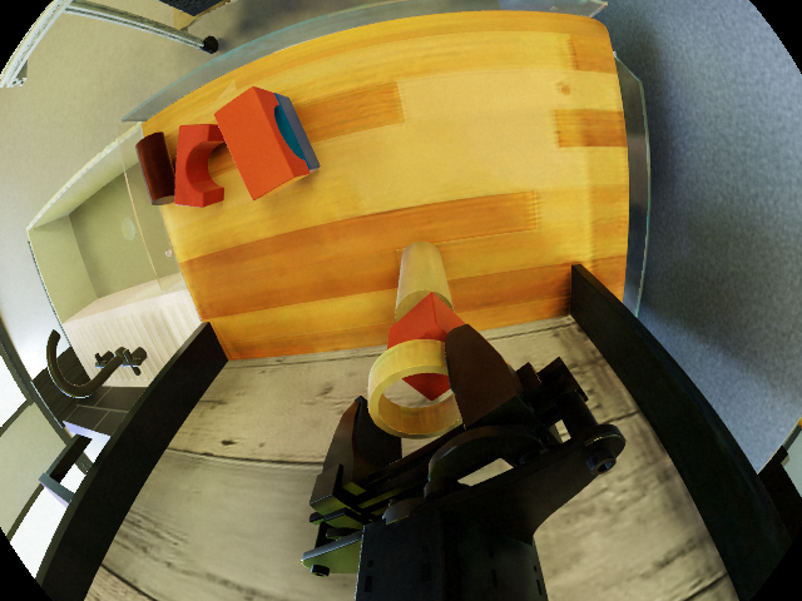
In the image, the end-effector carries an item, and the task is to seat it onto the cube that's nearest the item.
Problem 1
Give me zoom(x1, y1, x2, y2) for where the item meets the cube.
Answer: zoom(300, 250, 530, 480)
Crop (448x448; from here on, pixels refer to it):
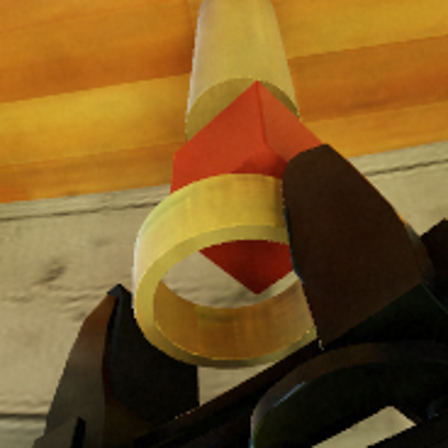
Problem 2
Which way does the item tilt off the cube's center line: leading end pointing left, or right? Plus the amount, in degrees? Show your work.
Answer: Leading end at [233, 253]
10 mm back along its center line: [239, 287]
If it were straight, that would be at [234, 286]
The difference has a component of 4.7 px right
At about 5.15 px/mm, that's 4.7 / 5.15 = 0.9 mm
Its tail end leans asin(0.9 / 10) = 5° that way, so its leading end points left
So: 5 deg left
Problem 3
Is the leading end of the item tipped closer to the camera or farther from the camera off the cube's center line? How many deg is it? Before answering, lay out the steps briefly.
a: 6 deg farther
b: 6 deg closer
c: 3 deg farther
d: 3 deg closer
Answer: Leading end at [233, 253]
10 mm back along its center line: [239, 287]
If it were straight, that would be at [234, 286]
The difference has a component of 1.9 px farther from the camera
At about 3.72 px/mm, that's 1.9 / 3.72 = 0.5 mm
Its tail end leans asin(0.5 / 10) = 3° that way, so its leading end points closer to the camera
So: d
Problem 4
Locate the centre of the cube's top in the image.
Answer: [261, 227]
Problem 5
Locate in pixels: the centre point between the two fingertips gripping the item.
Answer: [238, 262]
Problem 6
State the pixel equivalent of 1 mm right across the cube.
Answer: 4.7
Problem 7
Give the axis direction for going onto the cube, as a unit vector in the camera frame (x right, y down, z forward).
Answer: [0.04, -0.43, 0.90]
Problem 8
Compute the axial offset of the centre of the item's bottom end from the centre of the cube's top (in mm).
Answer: 5.8
